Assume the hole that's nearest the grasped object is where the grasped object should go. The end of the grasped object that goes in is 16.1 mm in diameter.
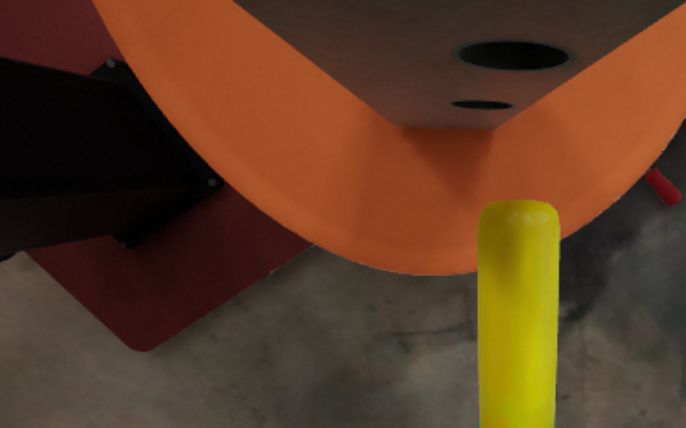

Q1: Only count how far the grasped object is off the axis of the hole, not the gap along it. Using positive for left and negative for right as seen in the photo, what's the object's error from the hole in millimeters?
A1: -1.5 mm
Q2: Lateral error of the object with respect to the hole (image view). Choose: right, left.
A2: Right
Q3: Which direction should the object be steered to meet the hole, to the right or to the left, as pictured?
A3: It should be steered to the left.
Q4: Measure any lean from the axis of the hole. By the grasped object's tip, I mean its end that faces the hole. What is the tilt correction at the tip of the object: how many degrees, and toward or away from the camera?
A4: 2° toward the camera
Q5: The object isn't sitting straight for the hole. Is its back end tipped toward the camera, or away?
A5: Toward
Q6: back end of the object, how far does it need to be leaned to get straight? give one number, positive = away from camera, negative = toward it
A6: +2°
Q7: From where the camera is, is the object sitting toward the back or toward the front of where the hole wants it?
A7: front
